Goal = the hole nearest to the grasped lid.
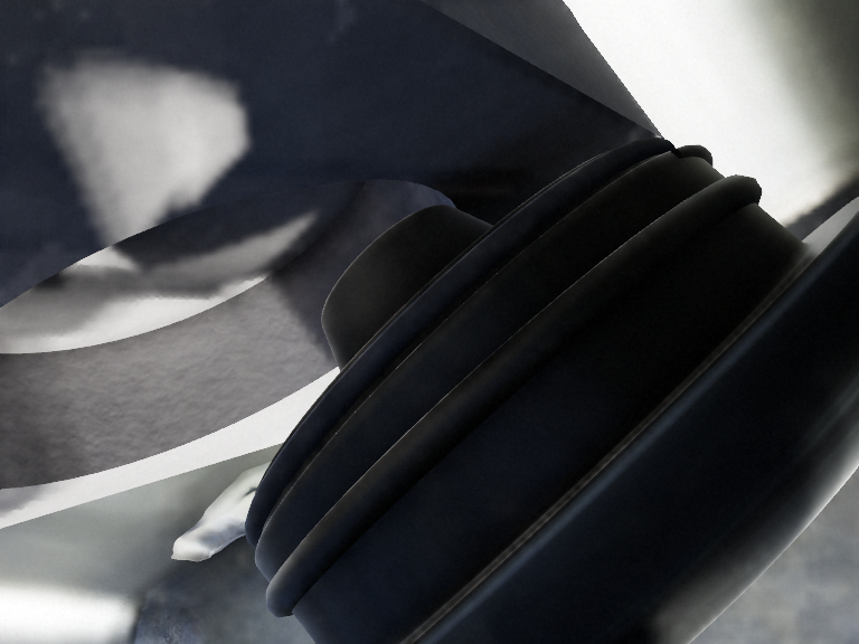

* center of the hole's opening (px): (226,352)
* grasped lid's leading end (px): (389,270)
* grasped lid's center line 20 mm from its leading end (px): (489,375)
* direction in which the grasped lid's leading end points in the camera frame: [-0.67, -0.70, 0.24]
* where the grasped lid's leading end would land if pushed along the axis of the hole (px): (378,251)
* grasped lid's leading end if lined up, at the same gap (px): (235,370)

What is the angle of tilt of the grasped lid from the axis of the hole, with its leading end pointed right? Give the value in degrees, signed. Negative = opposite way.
-12

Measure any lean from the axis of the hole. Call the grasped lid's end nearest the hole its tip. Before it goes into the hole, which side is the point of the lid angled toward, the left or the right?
It's angled toward the left.

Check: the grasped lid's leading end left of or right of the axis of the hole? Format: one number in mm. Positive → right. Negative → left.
25

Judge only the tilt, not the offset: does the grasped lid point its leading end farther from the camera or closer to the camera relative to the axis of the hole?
farther

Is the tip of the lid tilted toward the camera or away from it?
away

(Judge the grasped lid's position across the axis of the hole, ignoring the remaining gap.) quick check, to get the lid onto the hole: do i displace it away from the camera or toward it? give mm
away from the camera, 8 mm
